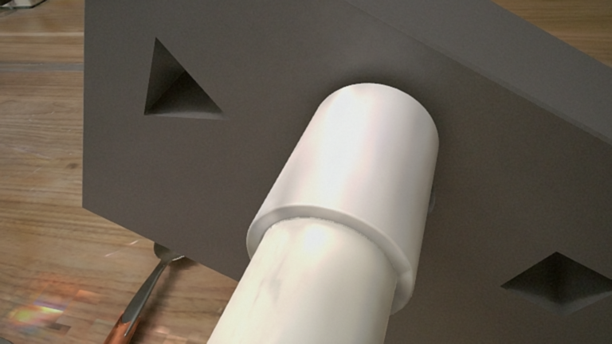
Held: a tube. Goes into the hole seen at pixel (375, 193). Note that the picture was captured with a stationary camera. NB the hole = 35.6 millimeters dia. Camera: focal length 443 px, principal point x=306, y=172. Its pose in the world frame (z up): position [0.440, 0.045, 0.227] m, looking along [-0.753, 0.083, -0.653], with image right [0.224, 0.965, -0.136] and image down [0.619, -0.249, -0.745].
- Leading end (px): x=373, y=139
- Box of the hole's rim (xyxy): [320, 148, 435, 231]
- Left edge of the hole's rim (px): x=320, y=179
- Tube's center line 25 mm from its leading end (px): x=349, y=202
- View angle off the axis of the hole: 46°
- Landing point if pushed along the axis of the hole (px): x=376, y=129
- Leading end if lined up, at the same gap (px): x=373, y=204
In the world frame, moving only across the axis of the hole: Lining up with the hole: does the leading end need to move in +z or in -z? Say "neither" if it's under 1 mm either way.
-z
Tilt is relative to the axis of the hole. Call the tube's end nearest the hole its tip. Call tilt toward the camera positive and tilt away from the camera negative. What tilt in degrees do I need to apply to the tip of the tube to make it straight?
+2°
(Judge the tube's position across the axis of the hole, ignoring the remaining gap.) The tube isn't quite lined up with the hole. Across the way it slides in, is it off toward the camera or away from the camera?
toward
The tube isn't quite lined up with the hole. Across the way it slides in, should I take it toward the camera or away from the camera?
away
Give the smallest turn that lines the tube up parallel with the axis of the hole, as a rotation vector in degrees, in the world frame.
[1, 3, 2]
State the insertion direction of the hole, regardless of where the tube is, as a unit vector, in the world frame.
[-0.88, 0.48, 0.00]
